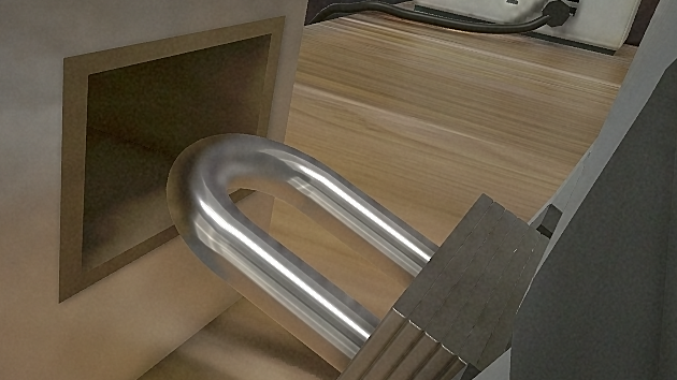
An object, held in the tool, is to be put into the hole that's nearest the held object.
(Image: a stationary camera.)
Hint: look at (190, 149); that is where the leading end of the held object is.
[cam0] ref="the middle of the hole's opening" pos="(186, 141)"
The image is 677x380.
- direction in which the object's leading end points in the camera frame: [-0.78, -0.60, 0.19]
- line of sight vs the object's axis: 70 degrees
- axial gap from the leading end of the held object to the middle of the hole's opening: 1.8 mm
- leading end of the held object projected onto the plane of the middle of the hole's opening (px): (180, 145)
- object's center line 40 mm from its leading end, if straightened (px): (459, 243)
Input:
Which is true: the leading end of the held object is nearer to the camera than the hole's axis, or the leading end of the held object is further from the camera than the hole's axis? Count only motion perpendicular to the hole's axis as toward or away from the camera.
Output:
nearer
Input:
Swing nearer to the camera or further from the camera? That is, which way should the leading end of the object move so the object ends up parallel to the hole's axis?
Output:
further
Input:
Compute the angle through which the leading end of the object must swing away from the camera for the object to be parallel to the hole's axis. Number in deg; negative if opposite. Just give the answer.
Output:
8
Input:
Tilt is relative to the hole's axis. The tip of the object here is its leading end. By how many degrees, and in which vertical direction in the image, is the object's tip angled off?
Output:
17° up
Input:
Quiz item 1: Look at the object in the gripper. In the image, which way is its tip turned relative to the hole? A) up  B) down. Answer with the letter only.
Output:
A
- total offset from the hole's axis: 1.6 mm
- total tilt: 19 degrees
